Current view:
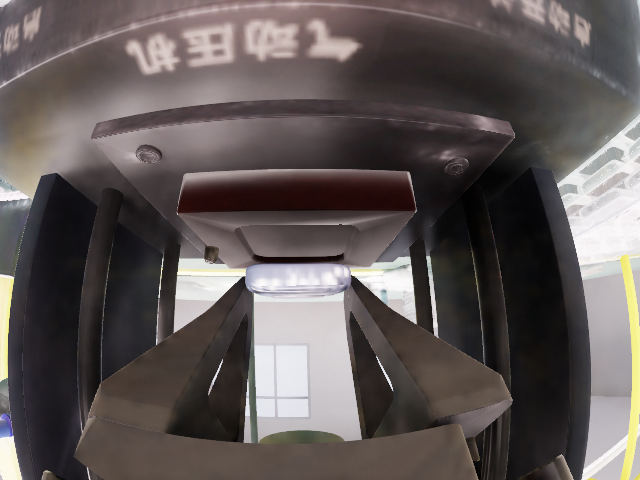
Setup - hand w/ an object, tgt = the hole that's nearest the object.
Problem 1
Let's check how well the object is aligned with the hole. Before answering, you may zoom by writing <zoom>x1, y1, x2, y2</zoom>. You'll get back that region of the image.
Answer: <zoom>140, 130, 420, 410</zoom>
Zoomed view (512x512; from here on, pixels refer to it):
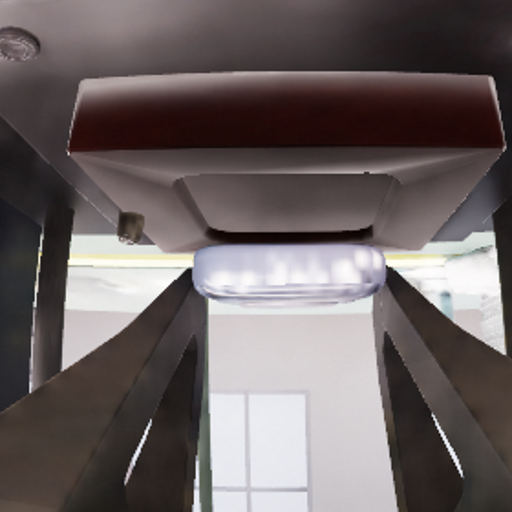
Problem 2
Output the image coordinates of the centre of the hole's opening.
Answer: [288, 215]
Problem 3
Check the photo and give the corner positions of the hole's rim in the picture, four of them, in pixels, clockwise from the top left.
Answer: [162, 174], [410, 172], [375, 242], [207, 244]
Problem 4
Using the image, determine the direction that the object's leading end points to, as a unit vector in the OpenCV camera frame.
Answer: [-0.02, -0.97, 0.22]
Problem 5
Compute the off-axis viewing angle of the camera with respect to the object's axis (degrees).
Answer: 83 degrees
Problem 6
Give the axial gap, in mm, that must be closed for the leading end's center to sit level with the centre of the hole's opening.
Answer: 10.5 mm
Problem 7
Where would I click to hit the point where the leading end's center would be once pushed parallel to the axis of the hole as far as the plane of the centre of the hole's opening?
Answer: [287, 212]
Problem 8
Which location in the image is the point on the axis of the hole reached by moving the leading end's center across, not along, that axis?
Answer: [288, 259]
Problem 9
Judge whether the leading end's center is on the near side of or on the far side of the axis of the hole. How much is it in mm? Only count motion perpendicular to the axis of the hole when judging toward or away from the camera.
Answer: Near side, 2.3 mm
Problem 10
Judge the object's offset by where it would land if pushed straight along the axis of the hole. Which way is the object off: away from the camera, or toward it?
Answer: toward
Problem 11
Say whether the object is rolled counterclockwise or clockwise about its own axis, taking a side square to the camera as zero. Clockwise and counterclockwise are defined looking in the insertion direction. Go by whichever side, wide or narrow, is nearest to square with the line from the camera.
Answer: Clockwise
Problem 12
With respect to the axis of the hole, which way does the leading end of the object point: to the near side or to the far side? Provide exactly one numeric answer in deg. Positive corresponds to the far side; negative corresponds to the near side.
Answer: -6
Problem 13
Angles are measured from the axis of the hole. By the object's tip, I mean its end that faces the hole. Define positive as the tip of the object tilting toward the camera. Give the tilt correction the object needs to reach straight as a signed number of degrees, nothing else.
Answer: -6
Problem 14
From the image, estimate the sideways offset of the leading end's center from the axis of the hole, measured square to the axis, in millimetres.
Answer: 2.3 mm
